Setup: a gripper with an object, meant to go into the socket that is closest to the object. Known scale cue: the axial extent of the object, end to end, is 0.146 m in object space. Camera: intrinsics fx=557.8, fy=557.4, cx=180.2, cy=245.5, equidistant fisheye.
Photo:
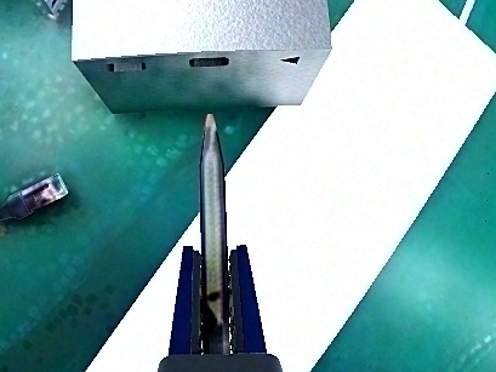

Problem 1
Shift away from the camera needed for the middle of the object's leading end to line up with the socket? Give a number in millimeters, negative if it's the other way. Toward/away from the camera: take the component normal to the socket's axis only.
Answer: +1.7
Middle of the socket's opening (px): (209, 62)
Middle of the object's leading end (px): (210, 114)
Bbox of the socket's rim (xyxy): [188, 57, 229, 67]
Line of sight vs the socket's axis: 70.5°
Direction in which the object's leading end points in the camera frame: [-0.03, -1.00, 0.02]
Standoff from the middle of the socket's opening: 21.9 mm
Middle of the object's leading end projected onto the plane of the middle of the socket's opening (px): (207, 60)
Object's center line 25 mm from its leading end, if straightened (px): (212, 178)
